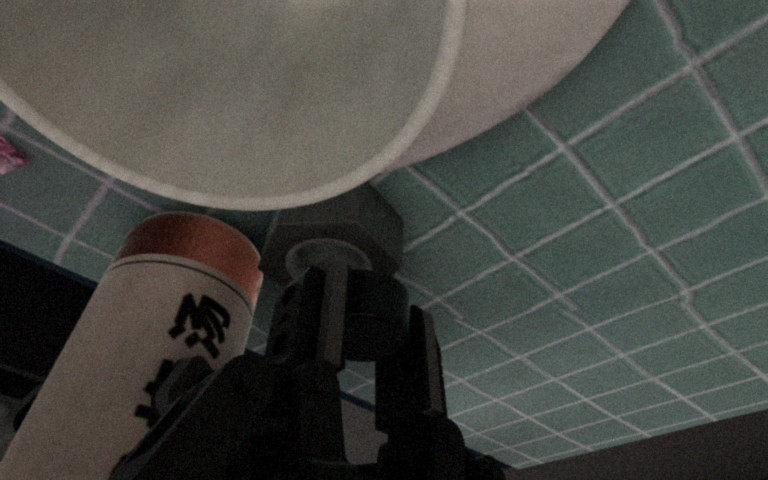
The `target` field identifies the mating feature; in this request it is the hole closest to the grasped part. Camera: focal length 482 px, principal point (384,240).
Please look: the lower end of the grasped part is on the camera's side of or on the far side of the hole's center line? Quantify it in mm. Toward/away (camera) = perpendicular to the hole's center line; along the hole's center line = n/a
Camera's side, 20.6 mm

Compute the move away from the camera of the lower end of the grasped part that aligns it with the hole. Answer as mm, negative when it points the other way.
20.6

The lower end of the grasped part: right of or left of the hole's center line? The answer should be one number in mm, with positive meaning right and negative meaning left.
14.2
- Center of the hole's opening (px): (328,267)
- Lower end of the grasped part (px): (364,297)
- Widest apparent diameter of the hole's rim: 78 px
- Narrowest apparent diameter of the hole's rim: 49 px
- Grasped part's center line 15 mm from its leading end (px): (360,336)
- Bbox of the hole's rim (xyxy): [289, 241, 367, 290]
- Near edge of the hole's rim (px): (330,242)
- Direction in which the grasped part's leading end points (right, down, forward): [0.05, -0.74, 0.67]
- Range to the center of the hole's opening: 19.6 cm
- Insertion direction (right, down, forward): [0.04, -0.74, 0.67]
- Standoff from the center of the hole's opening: 27.3 mm
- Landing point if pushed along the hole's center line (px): (369,237)
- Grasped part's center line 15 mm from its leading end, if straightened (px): (361,336)
